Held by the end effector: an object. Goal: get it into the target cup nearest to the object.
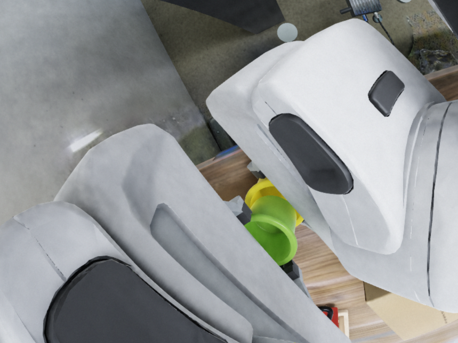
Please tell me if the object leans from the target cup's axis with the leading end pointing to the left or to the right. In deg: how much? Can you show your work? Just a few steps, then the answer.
Leading end at (273, 215)
30 mm back along its center line: (264, 237)
If it were straight, that would be at (269, 239)
The difference has a component of 4.5 px to the left
At about 1.33 px/mm, that's 4.5 / 1.33 = 3.4 mm
Its rear end leans asin(3.4 / 30) = 7° that way, so its leading end points to the right
Answer: 7° right

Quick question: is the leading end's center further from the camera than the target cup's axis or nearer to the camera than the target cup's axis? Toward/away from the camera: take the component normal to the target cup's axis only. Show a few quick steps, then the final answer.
Leading end at (273, 215), target cup at (275, 208)
Gap along the axis ≈ 4.4 mm
Pushed straight in, it lands at (274, 211)
Its miss has a component of 3.6 px further from the camera
Scale that way ≈ 0.91 px/mm
Offset = 3.6 / 0.91 = 4.0 mm
Answer: further
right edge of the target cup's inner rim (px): (301, 212)
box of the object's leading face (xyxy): [251, 195, 296, 233]
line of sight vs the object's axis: 38°
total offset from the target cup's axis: 4.0 mm
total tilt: 7°
